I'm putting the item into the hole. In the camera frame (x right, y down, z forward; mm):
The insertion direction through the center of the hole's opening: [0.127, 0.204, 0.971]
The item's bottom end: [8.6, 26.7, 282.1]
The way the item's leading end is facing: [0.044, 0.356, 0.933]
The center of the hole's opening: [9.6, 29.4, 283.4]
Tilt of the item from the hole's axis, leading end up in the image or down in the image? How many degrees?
9° down
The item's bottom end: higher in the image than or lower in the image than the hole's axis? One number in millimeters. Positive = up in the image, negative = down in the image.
2.3
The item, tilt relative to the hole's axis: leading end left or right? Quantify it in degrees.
5° left
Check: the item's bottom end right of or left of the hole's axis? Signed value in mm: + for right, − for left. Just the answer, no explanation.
-0.7
